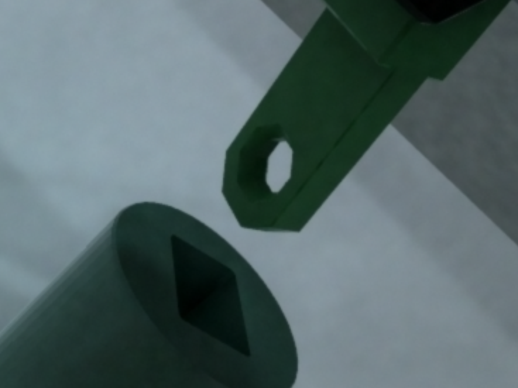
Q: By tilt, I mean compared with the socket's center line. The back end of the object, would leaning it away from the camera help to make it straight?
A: Yes
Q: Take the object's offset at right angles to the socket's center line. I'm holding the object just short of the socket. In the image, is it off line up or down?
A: up
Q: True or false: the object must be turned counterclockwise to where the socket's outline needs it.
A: False
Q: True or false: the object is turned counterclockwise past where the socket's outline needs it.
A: True
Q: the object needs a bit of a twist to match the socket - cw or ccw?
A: cw
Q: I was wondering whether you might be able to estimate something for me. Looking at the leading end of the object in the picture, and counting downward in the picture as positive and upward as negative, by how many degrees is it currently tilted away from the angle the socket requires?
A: +9.4°
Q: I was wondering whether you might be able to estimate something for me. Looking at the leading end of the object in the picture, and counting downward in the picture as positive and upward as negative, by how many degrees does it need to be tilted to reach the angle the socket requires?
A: -9.4°
